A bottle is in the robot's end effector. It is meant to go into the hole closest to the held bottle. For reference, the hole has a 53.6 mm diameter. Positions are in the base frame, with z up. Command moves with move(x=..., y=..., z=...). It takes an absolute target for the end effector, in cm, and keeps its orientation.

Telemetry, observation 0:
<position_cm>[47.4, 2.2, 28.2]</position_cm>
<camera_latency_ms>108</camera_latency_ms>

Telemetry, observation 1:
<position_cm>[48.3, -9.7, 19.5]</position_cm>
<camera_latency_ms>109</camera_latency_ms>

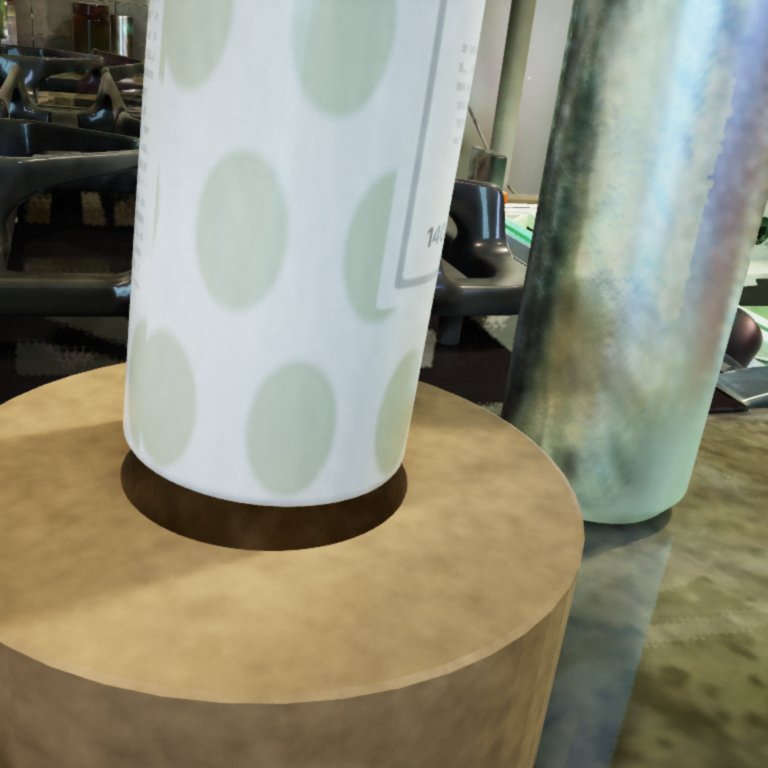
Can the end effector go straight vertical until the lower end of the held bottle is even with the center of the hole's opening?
move(x=48.3, y=-9.7, z=19.1)
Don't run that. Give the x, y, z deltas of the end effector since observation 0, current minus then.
[0.9, -11.9, -8.7]
